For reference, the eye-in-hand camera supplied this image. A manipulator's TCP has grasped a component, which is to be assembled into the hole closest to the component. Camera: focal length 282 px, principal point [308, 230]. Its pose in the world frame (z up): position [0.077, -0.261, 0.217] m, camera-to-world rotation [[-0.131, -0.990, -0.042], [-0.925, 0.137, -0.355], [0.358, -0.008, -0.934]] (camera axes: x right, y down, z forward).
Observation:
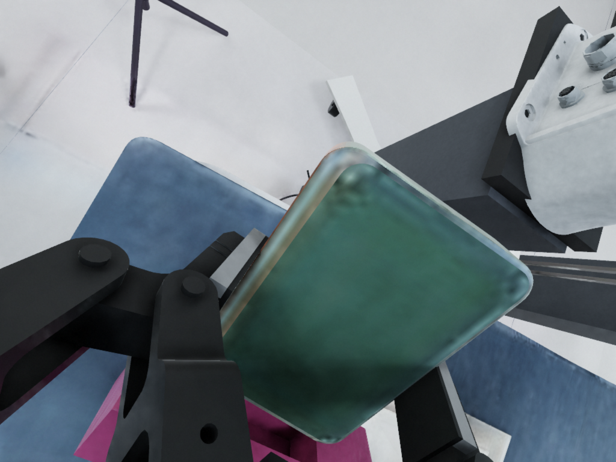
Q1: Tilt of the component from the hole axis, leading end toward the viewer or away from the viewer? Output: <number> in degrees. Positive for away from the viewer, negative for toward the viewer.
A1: +7
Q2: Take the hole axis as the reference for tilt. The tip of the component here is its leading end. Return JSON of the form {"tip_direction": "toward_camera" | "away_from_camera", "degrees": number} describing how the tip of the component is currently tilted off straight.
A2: {"tip_direction": "away_from_camera", "degrees": 7}
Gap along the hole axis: 1.67 cm
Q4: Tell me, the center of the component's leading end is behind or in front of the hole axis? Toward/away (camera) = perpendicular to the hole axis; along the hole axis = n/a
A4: In front
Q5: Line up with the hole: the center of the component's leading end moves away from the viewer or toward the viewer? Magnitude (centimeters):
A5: Away, 0.34 cm
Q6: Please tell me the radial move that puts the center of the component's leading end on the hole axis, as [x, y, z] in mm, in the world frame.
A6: [-5.4, -4.8, 1.1]
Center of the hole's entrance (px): [256, 415]
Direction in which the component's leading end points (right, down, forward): [-0.55, 0.74, 0.39]
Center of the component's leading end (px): [265, 388]
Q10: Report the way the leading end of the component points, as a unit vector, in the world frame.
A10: [-0.68, 0.47, -0.56]
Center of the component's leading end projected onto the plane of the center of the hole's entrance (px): [244, 406]
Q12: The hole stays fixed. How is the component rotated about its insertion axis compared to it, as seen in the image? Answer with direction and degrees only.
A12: clockwise 9 degrees
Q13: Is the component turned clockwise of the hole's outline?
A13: Yes.
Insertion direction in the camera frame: [-0.64, 0.70, 0.30]
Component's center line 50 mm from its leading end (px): [328, 320]
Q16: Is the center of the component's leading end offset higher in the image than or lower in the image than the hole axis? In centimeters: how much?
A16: Higher, 0.65 cm
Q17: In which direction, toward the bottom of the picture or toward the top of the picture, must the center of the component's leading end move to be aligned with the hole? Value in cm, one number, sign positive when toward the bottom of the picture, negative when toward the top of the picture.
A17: +0.65
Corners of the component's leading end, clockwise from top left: [214, 335], [325, 403], [321, 446], [192, 369]
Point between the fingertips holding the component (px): [335, 304]
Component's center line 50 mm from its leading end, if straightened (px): [339, 321]
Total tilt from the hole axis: 8°
